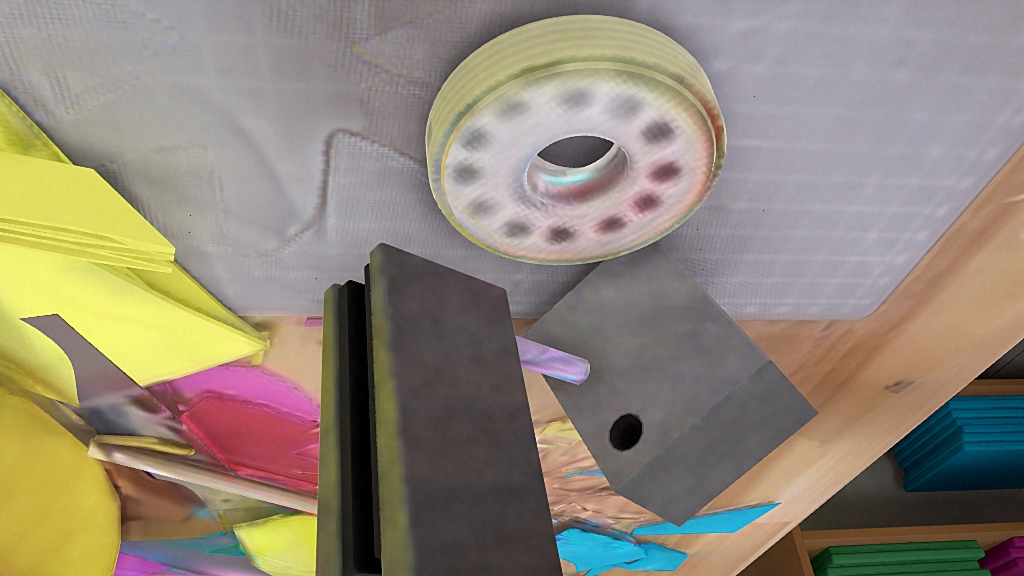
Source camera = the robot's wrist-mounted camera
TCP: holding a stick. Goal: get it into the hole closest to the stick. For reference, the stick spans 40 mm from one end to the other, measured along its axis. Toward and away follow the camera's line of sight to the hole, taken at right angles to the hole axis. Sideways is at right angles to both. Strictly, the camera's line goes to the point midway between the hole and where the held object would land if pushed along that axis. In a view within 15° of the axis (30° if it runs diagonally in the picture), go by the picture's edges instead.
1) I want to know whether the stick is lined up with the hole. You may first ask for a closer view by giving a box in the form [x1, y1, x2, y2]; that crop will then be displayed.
[490, 260, 690, 460]
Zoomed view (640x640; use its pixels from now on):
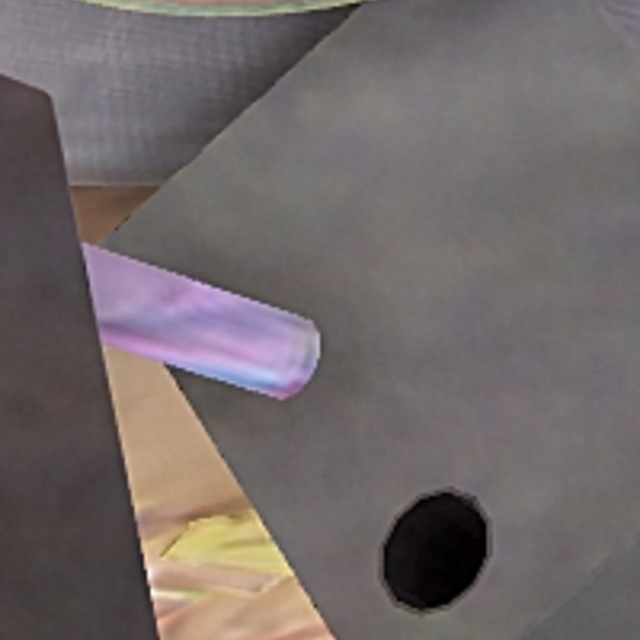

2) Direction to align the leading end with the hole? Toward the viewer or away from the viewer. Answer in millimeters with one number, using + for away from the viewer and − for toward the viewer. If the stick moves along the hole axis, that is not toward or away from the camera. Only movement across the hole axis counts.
-11.1

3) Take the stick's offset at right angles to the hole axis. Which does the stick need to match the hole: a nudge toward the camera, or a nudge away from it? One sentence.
It needs a nudge toward the camera.

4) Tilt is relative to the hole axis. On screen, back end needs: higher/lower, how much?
Higher, 12°

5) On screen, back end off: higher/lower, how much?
Lower, 12°

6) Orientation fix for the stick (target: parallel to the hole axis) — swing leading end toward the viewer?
no
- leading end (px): (290, 358)
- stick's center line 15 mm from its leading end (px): (136, 306)
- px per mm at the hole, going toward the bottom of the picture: 14.5
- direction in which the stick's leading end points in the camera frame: [0.73, 0.29, 0.62]
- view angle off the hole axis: 34°
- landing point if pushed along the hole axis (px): (369, 414)
